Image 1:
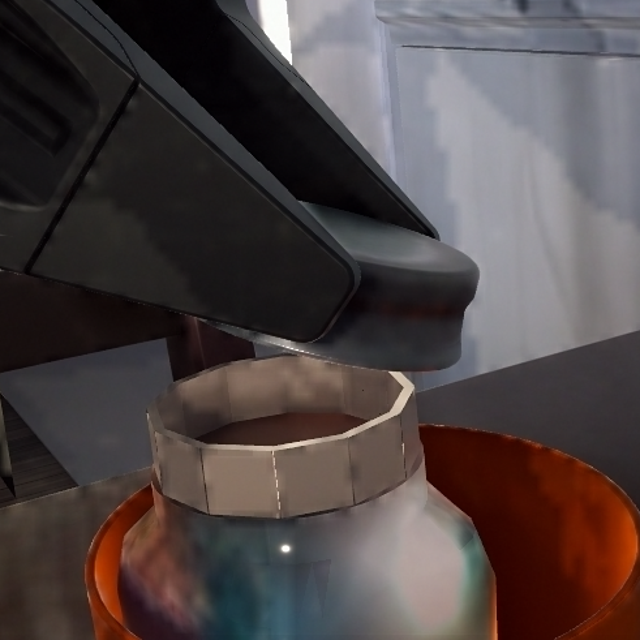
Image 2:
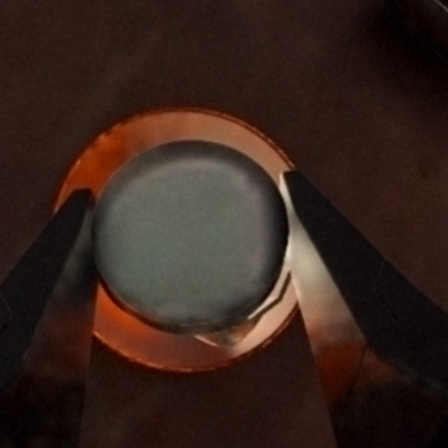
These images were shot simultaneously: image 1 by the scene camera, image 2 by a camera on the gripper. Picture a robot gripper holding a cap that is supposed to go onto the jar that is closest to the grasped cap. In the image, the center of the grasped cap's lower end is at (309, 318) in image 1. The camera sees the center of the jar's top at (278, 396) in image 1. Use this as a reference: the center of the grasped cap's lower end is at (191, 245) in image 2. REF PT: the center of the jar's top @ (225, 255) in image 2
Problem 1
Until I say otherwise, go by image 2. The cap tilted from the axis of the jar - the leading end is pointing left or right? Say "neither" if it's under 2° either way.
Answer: right
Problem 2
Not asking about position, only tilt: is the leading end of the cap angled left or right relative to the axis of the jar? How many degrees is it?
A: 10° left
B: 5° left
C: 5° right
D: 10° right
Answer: D
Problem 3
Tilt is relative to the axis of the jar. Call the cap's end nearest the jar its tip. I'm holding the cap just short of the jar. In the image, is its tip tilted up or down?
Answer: Down
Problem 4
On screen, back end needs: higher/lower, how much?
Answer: Lower, 17°
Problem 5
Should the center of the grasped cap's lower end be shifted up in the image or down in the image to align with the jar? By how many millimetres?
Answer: down, 2 mm
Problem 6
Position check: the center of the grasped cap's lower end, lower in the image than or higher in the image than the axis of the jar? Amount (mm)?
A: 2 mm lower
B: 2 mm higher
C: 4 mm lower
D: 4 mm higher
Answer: B
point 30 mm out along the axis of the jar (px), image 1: (252, 178)
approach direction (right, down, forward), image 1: [0.13, 0.97, 0.21]
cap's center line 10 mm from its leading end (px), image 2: (189, 228)
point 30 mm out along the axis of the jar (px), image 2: (256, 245)
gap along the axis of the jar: 8 mm
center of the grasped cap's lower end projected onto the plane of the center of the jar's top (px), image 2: (187, 248)
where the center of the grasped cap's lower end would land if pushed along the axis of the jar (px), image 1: (315, 373)
